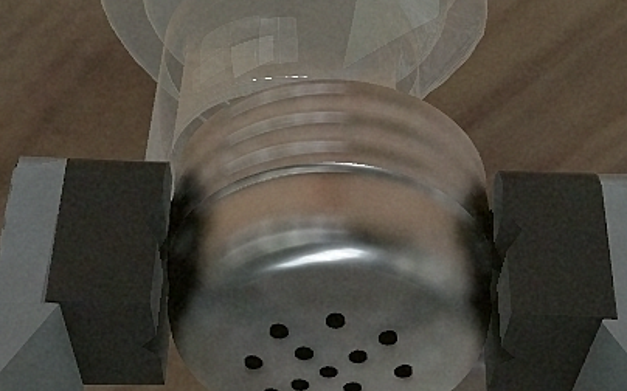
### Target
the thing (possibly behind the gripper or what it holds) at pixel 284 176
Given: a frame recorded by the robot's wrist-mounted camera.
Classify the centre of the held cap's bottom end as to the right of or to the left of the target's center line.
right

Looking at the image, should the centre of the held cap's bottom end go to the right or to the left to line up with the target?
left

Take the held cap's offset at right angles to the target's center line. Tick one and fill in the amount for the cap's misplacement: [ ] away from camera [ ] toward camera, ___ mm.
Toward camera, 2.4 mm

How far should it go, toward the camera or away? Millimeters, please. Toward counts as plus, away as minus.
-2.4 mm
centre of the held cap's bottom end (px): (330, 194)
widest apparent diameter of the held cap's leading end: 311 px
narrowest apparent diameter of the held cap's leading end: 212 px
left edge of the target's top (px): (144, 170)
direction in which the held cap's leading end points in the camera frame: [0.01, -0.71, 0.70]
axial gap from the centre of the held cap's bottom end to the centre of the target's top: 4.6 mm
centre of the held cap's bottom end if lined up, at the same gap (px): (282, 207)
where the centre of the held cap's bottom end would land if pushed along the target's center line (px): (331, 163)
